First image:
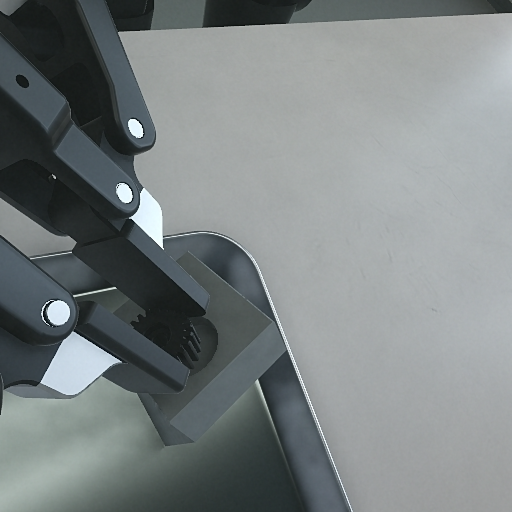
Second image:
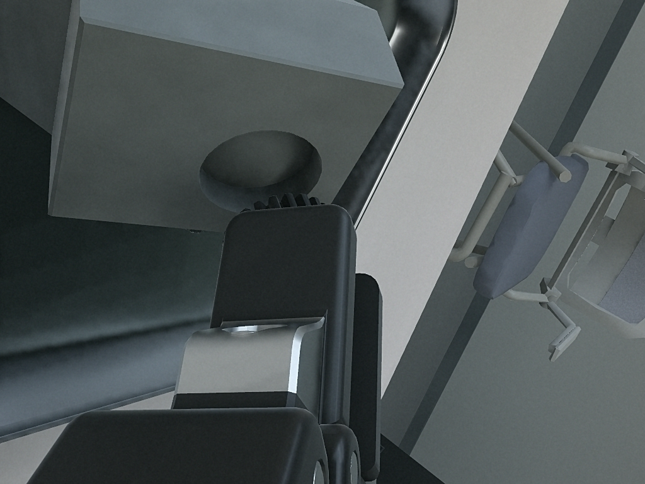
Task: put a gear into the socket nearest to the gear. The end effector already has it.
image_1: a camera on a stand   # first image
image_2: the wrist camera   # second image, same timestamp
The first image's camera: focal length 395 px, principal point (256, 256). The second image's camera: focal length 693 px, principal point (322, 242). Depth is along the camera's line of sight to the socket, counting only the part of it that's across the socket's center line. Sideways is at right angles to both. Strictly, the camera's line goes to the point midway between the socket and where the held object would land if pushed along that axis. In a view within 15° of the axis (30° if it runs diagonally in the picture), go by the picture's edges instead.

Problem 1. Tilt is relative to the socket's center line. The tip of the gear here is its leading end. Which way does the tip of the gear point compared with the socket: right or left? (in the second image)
Left

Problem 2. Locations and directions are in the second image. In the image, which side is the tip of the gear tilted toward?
Left

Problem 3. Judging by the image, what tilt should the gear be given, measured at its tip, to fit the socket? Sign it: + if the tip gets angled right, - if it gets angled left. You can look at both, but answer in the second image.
7°

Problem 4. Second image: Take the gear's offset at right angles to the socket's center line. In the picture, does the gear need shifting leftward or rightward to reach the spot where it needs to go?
It needs shifting leftward.

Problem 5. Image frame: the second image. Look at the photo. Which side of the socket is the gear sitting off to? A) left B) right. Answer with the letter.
B

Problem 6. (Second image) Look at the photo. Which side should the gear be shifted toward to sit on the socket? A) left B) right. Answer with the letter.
A

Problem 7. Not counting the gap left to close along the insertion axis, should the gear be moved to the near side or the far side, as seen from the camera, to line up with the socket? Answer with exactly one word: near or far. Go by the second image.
near

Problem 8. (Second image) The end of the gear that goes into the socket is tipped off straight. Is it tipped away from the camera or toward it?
away

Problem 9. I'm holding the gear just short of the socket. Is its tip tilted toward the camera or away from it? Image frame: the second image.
Away from the camera.

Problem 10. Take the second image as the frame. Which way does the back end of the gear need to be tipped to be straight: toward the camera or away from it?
The back end needs to be tipped away from the camera.
